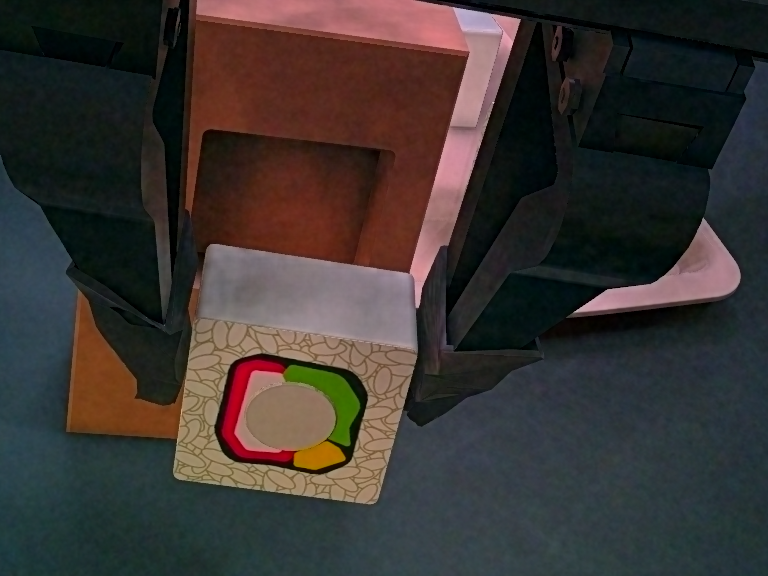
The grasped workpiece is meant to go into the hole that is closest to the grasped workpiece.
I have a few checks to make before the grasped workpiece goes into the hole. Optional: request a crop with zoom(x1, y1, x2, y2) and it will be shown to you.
zoom(0, 80, 440, 520)
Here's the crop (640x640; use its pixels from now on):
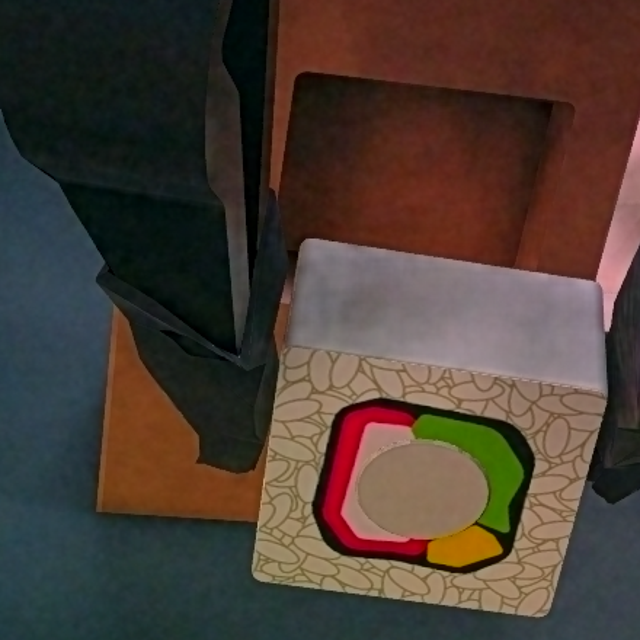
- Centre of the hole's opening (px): (416, 204)
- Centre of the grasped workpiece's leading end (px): (431, 374)
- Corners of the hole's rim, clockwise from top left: (296, 70), (577, 103), (522, 324), (262, 301)
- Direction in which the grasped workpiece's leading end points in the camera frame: [-0.01, -0.60, 0.80]
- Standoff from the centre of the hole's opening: 33.6 mm
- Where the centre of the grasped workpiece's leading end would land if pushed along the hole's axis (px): (414, 222)
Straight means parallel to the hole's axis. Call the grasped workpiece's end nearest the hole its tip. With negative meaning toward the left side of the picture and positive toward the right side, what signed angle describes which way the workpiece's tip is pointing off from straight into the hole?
+7°
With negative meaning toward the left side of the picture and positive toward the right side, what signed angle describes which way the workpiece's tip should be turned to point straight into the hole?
-7°
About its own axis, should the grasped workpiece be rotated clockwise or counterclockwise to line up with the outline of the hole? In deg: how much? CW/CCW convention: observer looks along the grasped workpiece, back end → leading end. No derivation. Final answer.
Clockwise, 1 degree
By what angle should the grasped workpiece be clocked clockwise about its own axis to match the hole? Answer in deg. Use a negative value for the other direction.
1
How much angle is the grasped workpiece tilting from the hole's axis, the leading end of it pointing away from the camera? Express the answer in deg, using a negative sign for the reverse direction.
1
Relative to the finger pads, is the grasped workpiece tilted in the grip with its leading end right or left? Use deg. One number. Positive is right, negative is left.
0
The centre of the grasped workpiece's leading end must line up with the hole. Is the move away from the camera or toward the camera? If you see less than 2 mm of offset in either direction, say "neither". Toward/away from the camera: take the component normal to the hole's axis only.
Toward
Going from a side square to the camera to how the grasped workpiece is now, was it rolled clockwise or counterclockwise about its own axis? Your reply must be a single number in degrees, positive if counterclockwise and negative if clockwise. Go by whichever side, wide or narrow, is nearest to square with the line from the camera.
-6
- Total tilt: 7 degrees
